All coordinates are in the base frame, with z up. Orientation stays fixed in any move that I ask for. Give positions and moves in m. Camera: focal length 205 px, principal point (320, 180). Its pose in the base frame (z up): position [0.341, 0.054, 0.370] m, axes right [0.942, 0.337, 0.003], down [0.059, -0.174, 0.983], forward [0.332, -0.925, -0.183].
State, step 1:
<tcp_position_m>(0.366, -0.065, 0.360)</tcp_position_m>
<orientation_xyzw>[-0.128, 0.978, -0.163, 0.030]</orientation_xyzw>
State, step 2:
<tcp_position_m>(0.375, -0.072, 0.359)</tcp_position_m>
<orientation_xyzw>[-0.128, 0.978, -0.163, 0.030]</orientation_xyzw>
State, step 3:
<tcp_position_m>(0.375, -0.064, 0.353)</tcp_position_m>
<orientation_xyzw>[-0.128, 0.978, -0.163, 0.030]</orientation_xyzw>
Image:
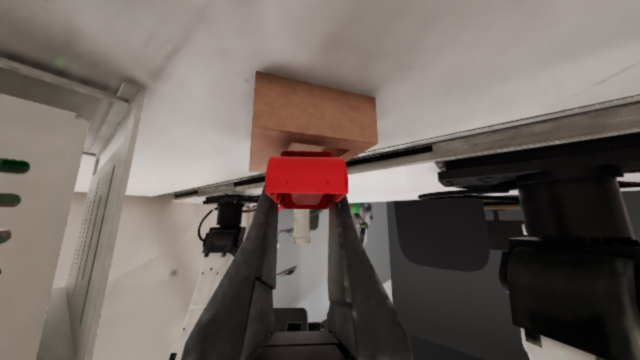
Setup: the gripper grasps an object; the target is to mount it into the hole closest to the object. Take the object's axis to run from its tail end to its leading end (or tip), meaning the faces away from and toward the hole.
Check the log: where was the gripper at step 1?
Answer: (0.366, -0.065, 0.360)
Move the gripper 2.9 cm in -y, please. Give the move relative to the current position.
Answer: (0.000, -0.029, 0.000)
